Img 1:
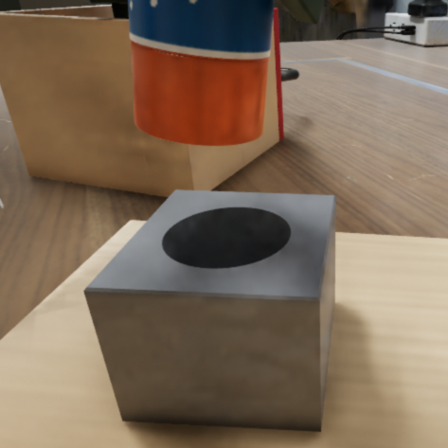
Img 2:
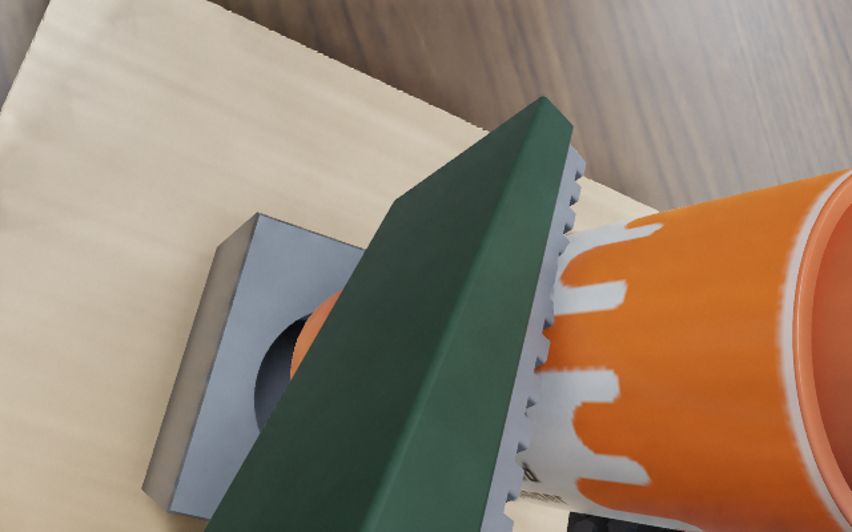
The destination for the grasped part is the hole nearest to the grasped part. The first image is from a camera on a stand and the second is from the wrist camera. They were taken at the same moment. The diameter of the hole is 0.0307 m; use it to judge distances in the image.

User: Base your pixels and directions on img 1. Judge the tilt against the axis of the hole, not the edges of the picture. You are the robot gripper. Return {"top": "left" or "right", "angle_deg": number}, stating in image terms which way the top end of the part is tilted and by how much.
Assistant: {"top": "right", "angle_deg": 8}

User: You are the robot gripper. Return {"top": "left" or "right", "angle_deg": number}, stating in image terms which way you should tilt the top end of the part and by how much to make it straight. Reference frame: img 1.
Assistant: {"top": "left", "angle_deg": 8}

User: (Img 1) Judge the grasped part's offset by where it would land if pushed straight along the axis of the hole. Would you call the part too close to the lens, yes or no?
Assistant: No
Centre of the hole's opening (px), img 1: (228, 234)
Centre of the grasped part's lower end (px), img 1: (201, 126)
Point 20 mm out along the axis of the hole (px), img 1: (219, 156)
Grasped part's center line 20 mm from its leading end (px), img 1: (203, 30)
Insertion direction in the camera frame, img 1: [-0.02, 0.88, 0.47]
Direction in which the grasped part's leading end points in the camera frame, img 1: [-0.15, 0.88, 0.44]
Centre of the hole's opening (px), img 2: (343, 396)
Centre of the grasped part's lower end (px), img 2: (378, 376)
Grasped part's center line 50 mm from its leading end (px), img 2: (629, 369)
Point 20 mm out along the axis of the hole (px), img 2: (385, 396)
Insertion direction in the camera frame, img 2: [-0.39, 0.14, 0.91]
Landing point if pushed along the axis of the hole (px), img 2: (325, 380)
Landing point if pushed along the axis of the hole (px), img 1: (214, 230)

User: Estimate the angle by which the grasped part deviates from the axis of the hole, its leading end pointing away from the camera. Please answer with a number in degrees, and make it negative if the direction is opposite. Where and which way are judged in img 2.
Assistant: -8

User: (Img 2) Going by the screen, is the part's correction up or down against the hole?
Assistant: The correction is down on the screen.
